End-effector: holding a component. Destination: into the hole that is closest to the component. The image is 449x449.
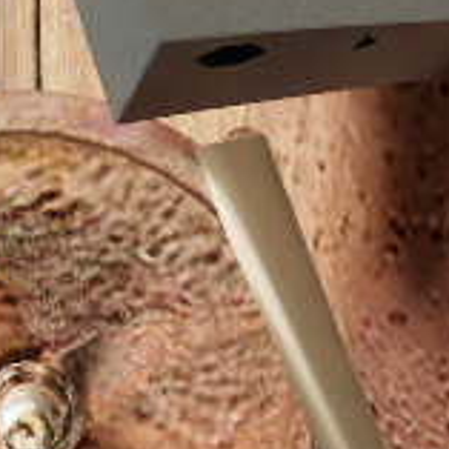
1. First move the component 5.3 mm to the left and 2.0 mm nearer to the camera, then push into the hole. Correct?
Not yet. That move goes the wrong way. Shift the component 5.3 mm to the right and 2.0 mm nearer to the camera. Then push it straight in.

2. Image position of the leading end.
(229, 140)

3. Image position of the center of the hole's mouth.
(231, 55)

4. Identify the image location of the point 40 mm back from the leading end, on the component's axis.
(325, 380)

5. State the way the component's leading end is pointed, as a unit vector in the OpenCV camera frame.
[-0.38, -0.90, 0.20]

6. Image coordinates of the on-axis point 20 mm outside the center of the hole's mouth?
(276, 165)

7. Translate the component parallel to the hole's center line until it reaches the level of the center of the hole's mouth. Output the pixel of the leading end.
(202, 73)

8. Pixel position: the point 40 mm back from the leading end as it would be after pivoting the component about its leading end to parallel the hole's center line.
(327, 379)
